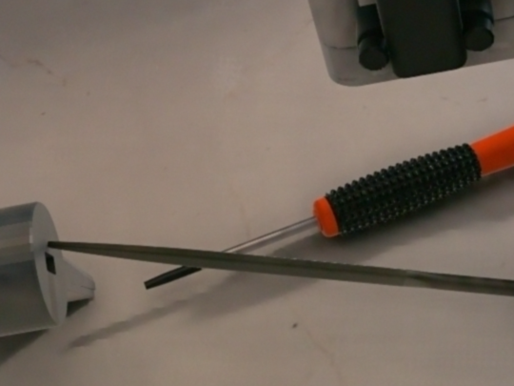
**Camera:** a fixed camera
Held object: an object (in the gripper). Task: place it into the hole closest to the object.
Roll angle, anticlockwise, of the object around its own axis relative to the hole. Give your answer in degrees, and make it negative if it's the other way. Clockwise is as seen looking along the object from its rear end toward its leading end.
-13

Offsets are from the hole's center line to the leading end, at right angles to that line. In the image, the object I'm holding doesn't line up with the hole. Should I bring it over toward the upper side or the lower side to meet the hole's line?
lower

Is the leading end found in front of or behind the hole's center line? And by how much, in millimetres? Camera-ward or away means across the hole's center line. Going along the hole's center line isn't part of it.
In front, 0.6 mm

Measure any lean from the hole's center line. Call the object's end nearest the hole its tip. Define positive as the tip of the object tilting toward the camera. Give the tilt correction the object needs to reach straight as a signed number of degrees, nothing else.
-2
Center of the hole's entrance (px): (50, 263)
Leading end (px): (47, 244)
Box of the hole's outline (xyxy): [44, 250, 56, 275]
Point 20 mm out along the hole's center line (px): (130, 249)
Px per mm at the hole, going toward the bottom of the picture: 4.1
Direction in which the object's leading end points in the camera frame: [-0.99, -0.09, 0.08]

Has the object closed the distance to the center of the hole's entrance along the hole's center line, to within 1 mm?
Yes
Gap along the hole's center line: 0.3 mm
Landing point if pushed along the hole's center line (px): (46, 244)
